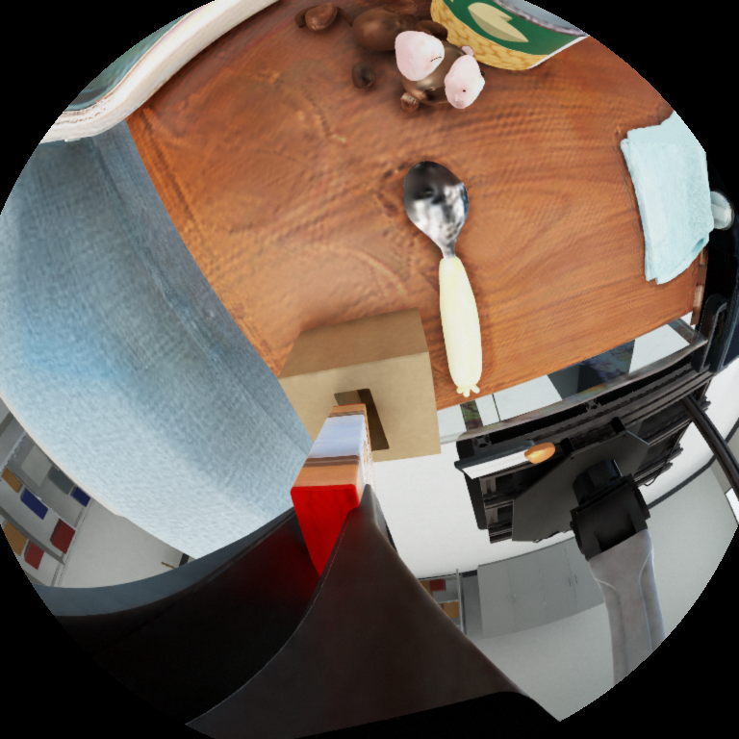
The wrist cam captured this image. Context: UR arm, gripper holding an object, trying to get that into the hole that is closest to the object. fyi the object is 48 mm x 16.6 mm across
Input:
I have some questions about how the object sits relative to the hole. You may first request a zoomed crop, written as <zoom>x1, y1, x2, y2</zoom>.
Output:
<zoom>250, 390, 490, 630</zoom>
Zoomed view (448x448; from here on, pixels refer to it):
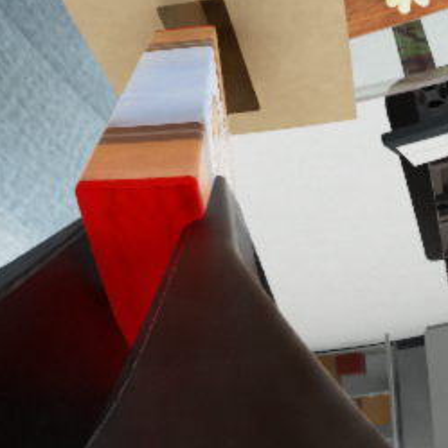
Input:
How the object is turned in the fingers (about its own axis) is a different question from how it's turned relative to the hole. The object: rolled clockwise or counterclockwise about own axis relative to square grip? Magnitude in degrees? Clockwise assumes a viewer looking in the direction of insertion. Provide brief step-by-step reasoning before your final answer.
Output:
Across its leading end, its midline runs from [166, 111] to [226, 106]
Square in the fingers, that would run from [167, 115] to [225, 101]
So it's rolled about 9° clockwise
Final answer: clockwise, 9°
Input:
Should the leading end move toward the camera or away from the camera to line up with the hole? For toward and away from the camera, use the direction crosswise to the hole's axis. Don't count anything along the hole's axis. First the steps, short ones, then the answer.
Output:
Leading end at [196, 109], hole at [213, 64]
Gap along the axis ≈ 14.0 mm
Pushed straight in, it lands at [200, 71]
Its miss has a component of 7.7 px away from the camera
Scale that way ≈ 2.21 px/mm
Offset = 7.7 / 2.21 = 3.5 mm
Final answer: toward
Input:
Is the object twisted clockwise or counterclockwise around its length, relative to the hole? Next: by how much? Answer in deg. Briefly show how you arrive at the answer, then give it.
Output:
Across its leading end, its midline runs from [166, 111] to [226, 106]
Matched to the hole, that would run from [167, 114] to [225, 103]
So it's rolled about 7° clockwise
Final answer: clockwise, 7°
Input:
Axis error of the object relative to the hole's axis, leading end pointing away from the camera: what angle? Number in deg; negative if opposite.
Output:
28
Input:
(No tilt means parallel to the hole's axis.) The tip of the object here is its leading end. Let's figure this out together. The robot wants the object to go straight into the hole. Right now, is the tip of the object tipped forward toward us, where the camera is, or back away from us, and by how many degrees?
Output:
Back away from us, 28 degrees.
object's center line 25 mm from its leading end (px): [189, 153]
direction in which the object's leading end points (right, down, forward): [0.02, -0.15, 0.99]
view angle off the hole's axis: 49°
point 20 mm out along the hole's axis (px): [208, 120]
